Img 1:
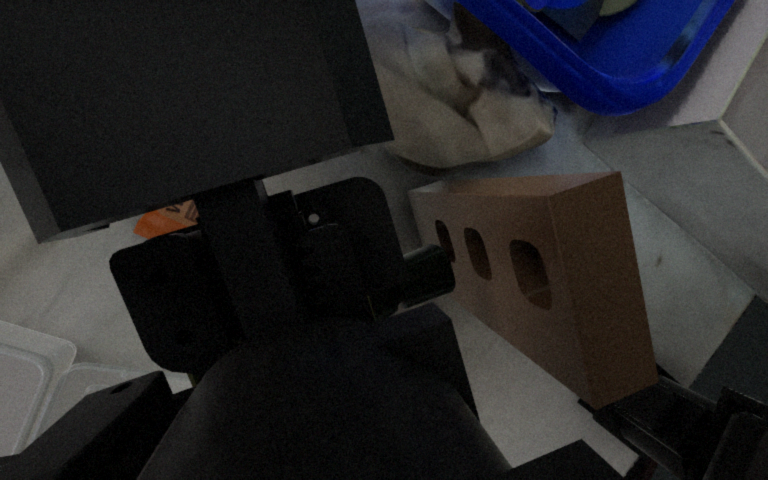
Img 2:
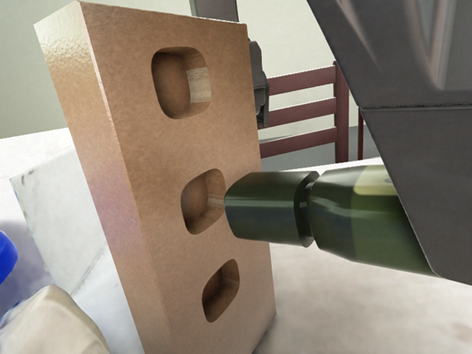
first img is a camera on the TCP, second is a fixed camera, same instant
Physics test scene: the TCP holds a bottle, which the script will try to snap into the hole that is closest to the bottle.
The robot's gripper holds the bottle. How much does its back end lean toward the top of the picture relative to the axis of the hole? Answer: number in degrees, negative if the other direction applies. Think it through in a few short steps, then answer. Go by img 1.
Leading end at (443,266)
30 mm back along its center line: (384,289)
If it were straight, that would be at (382,288)
The difference has a component of 1.3 px toward the bottom of the picture
At about 2.27 px/mm, that's 1.3 / 2.27 = 0.6 mm
Its back end leans asin(0.6 / 30) = 1° that way, so its leading end points toward the top of the picture
Answer: -1
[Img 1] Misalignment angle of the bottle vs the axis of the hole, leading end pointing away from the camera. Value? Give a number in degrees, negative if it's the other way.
+7
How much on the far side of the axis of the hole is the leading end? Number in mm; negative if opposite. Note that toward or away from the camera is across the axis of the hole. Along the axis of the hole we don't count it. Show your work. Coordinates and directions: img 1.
Img 1: leading end at (443,266), hole at (477,253)
Img 2: leading end at (243,203), hole at (206,200)
Let g be the gap along the axis, d the offset away from img 1's camera, and s the offset downward in img 1
s ≈ 0.4 mm
In img 1 it looks 16.1 mm out along the axis: 0.94 g + 0.35 d = 16.1
In img 2 it looks -1.5 mm across the axis (down is positive): 0.65 d - 0.76 s = -1.5
Solving: g = 17.8 mm, d = -1.8 mm
Answer: -1.8
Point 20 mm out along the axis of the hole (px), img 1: (438,267)
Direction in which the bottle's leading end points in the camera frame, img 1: [0.91, -0.31, 0.26]
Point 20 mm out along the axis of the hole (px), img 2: (249,209)
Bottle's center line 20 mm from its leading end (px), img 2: (296,206)
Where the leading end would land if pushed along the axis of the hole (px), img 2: (205,196)
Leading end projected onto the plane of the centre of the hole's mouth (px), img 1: (478,254)
